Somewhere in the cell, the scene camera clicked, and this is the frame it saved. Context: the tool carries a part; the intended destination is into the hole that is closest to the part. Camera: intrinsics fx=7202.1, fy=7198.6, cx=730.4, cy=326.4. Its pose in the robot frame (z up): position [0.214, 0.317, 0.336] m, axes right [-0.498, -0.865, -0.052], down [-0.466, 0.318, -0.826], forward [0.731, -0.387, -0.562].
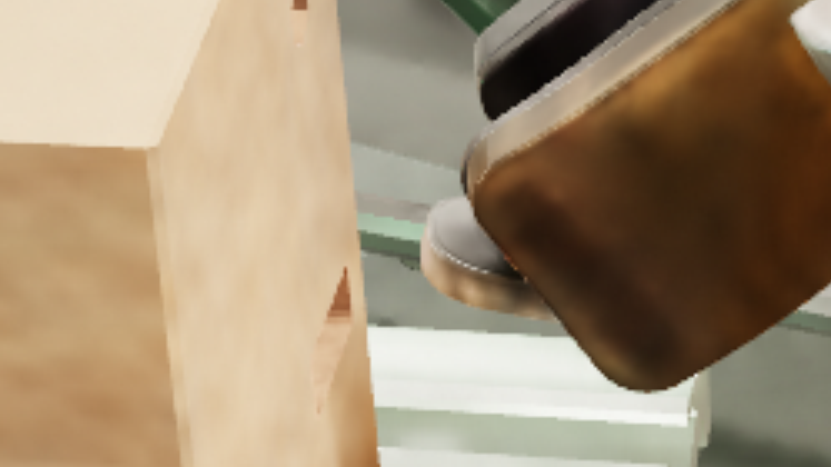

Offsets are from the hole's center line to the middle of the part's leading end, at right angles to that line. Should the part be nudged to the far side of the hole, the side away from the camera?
Yes

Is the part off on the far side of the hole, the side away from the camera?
No

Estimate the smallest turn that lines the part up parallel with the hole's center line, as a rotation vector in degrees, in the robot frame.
[-14, 11, -11]

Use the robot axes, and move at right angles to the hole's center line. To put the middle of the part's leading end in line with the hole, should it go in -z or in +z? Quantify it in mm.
-z, 8.9 mm

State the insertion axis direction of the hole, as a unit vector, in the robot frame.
[0.63, 0.77, 0.00]

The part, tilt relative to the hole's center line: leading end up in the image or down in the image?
up

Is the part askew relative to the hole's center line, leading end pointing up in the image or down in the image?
up

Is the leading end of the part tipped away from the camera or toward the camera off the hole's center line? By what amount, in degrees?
toward, 19 degrees

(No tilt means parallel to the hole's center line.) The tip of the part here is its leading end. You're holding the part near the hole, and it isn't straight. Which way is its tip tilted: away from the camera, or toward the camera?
toward

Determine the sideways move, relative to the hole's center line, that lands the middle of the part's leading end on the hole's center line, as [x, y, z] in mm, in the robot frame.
[0.2, -0.2, -8.9]

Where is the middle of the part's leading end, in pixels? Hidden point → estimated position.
(423, 240)

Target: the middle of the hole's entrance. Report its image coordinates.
(332, 340)

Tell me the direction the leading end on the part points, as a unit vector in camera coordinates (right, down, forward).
[-0.97, -0.18, -0.17]

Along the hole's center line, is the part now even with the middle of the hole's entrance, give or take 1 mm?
no

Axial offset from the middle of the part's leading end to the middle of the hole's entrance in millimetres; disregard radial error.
7.2 mm

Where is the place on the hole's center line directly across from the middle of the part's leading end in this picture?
(434, 345)

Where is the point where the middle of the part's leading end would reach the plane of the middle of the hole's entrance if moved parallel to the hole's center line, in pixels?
(320, 235)

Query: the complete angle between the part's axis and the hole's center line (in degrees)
21 degrees
